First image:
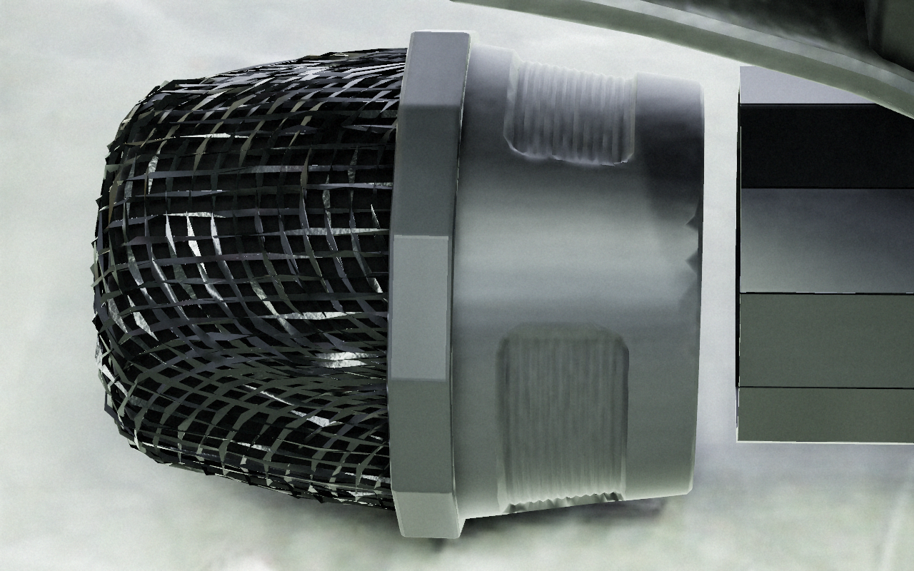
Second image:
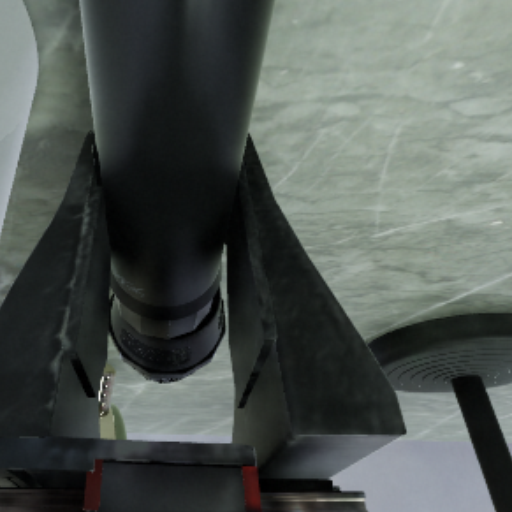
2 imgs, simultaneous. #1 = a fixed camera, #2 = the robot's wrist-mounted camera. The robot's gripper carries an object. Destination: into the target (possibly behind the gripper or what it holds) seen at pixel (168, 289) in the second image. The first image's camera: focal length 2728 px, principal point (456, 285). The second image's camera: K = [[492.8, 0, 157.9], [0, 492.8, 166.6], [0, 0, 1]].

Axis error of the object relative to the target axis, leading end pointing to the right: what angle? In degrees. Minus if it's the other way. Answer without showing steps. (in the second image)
0
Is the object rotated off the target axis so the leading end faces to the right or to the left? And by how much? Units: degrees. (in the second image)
0 deg
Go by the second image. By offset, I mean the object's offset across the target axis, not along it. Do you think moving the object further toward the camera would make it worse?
Yes
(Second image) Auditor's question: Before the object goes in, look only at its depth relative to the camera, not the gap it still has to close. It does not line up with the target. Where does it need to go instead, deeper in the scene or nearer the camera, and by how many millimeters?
Deeper in the scene, 2.4 mm
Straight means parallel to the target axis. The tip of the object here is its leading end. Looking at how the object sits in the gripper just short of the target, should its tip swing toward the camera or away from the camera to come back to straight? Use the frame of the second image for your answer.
Its tip should swing 2° toward the camera.
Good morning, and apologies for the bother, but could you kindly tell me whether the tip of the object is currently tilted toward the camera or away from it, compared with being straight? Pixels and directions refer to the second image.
Away
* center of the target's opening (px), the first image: (692, 287)
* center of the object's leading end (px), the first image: (734, 256)
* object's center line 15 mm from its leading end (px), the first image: (887, 255)
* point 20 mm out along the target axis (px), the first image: (895, 292)
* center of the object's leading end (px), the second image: (163, 290)
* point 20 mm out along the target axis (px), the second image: (170, 264)
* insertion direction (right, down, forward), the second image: [-0.02, 0.65, 0.76]
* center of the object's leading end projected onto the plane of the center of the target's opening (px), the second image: (163, 295)
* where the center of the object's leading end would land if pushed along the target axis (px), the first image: (692, 255)
